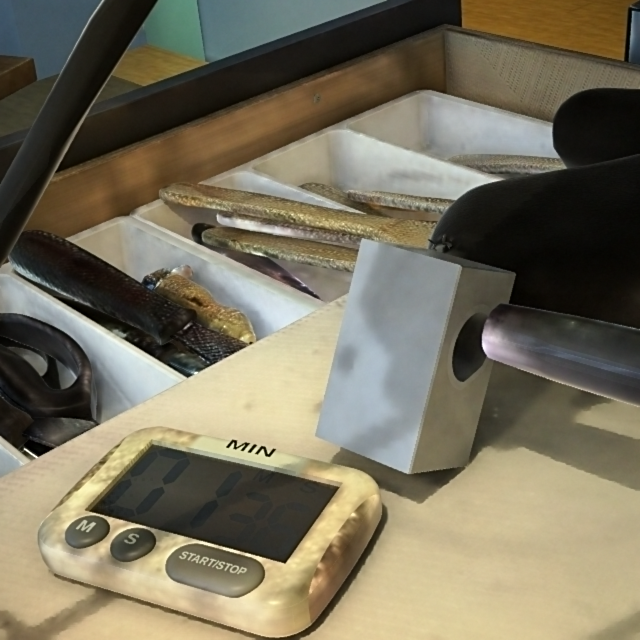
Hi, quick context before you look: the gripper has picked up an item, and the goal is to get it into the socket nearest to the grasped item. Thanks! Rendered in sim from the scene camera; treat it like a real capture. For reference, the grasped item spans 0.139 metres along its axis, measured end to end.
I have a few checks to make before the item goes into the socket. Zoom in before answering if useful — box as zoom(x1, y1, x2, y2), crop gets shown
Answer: zoom(300, 120, 640, 460)
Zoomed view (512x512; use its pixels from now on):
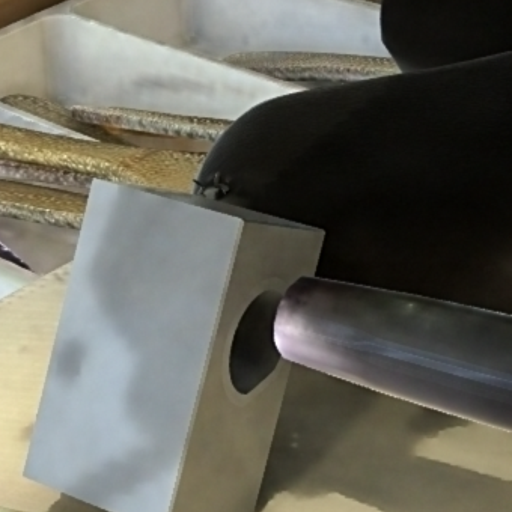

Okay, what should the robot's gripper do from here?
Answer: Tilt the item's back end 2 deg down in the image, pivoting on its leading end. Shift the item 6.4 mm down in the image and 7.2 mm away from the camera. Then push it straight in.

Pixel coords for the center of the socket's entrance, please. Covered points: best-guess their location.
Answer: [259, 342]

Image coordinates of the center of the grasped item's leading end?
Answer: [294, 316]

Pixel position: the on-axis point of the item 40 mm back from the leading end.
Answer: [501, 370]

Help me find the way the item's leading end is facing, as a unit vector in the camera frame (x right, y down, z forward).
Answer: [-0.78, -0.22, 0.59]
